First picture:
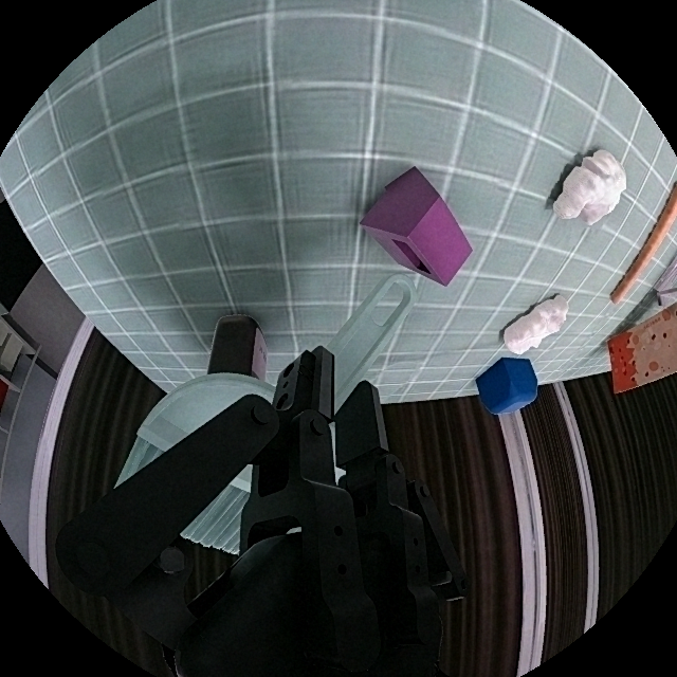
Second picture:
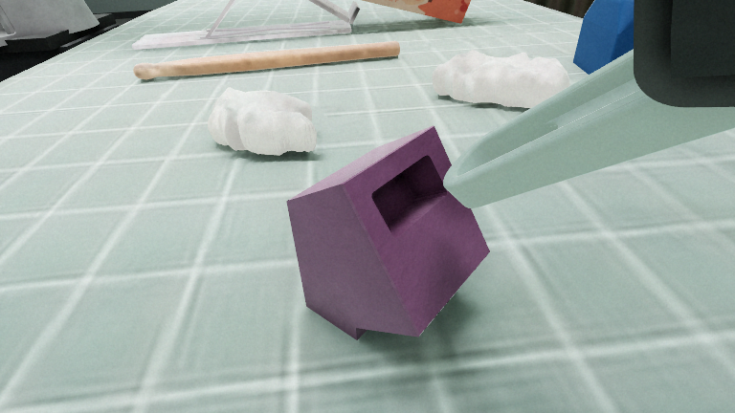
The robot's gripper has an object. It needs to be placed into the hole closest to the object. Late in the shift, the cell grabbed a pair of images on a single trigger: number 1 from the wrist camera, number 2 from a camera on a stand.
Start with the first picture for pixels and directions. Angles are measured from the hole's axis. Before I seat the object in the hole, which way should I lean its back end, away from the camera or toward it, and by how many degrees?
Away from the camera, by 13 degrees.
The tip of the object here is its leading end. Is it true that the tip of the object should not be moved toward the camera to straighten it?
No
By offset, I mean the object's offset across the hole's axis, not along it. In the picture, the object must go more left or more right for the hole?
More left
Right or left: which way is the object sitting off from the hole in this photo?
right
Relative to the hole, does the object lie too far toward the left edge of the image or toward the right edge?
It lies too far toward the right edge.
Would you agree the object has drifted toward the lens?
No
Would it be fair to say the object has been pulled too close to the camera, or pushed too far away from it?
pushed
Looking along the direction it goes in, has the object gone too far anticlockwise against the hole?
Yes
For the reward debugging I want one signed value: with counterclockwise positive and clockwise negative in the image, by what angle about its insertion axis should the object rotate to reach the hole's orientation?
-14°
